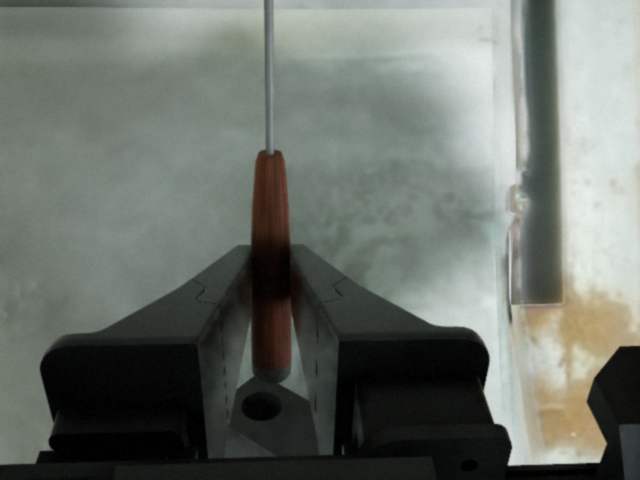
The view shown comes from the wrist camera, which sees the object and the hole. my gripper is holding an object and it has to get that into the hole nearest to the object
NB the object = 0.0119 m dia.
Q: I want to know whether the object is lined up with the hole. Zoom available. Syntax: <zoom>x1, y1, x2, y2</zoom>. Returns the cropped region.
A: <zoom>160, 210, 400, 450</zoom>
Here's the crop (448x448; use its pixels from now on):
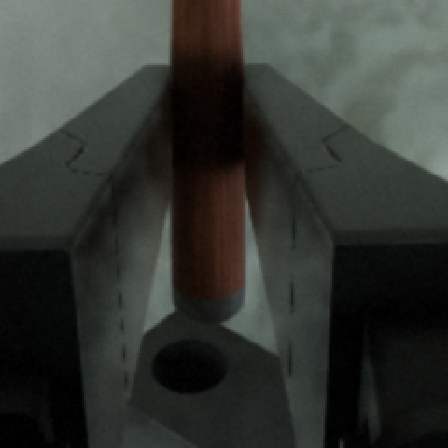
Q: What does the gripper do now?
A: Tilt the object's tail end 3.3 degrees to the near side, pivoting on its leading end. Shift the object 3.2 mm left. Then guide it straight in.
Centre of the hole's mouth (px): [190, 365]
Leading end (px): [209, 307]
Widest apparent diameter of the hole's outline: 78 px
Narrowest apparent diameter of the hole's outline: 54 px
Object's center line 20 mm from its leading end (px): [208, 201]
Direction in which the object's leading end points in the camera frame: [-0.02, 0.89, 0.45]
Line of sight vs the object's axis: 52.8 degrees
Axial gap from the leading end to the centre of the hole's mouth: 12.4 mm
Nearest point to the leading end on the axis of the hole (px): [188, 307]
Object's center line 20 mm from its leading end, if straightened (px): [207, 206]
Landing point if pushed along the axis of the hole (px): [209, 365]
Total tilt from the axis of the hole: 3.3 degrees
